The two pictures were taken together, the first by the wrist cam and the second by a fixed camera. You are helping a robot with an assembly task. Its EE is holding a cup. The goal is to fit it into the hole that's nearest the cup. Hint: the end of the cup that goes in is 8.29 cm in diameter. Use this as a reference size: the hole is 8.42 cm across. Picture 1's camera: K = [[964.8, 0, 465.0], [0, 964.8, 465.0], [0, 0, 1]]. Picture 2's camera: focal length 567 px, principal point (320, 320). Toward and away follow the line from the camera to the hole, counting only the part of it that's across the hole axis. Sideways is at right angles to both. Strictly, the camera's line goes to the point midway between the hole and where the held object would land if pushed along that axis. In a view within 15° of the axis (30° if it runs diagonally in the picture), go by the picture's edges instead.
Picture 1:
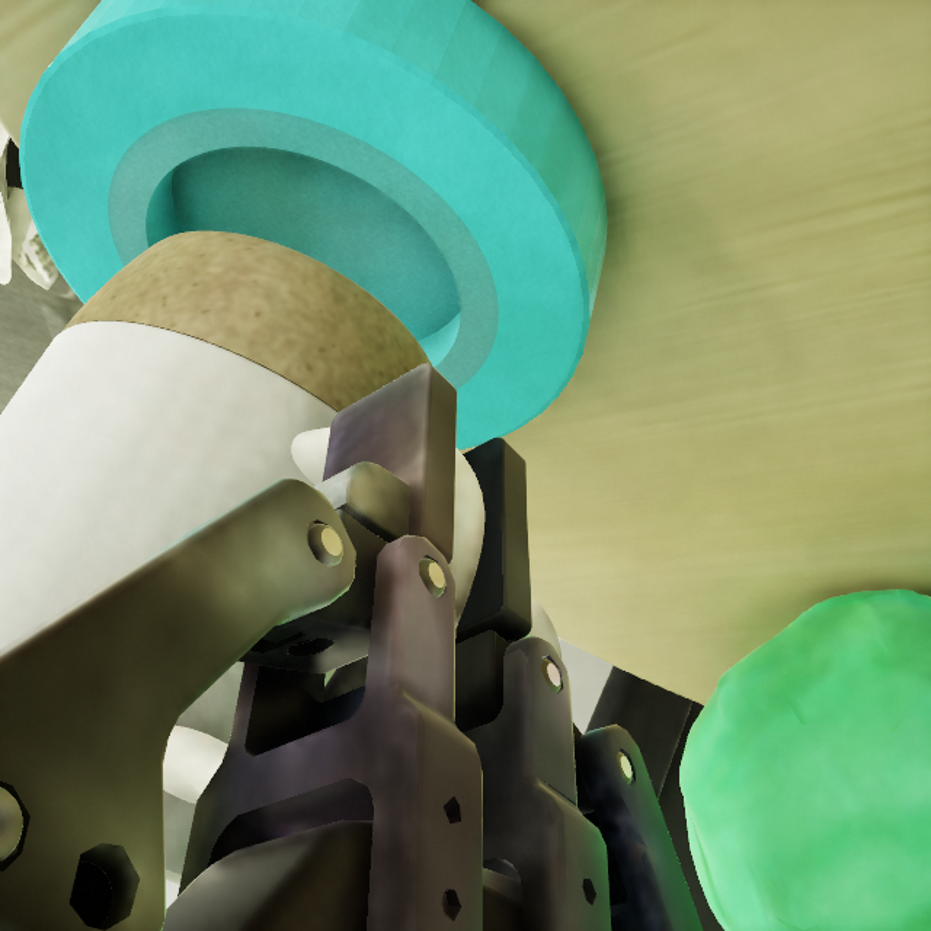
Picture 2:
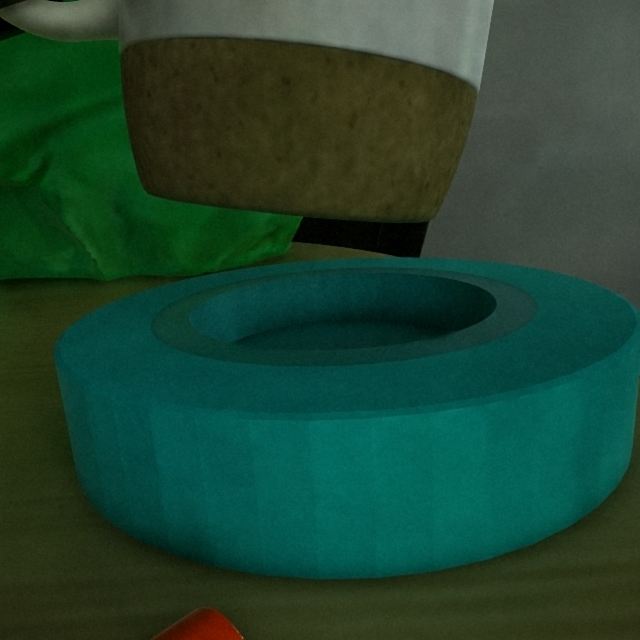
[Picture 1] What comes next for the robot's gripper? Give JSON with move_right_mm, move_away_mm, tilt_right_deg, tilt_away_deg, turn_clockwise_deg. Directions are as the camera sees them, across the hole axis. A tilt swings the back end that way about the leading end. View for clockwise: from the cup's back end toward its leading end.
{"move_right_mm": -3.7, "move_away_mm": 12.0, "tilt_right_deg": 4, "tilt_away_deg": -8, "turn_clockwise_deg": 0}
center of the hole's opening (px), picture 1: (303, 284)
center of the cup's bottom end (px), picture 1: (293, 342)
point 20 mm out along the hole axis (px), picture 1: (277, 340)
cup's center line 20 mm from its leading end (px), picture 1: (256, 410)
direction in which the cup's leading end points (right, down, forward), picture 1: [0.34, -0.83, 0.44]
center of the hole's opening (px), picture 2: (340, 301)
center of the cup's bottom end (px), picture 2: (291, 207)
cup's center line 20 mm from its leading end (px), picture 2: (298, 127)
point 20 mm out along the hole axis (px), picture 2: (337, 230)
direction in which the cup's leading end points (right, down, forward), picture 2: [-0.10, 0.97, 0.24]
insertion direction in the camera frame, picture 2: [0.06, 0.96, 0.27]
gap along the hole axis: 27 mm
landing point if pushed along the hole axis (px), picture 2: (298, 308)
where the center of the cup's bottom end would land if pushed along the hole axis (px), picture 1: (329, 262)

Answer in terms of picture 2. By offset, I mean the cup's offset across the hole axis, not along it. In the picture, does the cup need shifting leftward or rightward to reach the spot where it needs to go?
It needs shifting rightward.

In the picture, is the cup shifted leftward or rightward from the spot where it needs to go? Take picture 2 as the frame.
It's shifted leftward.
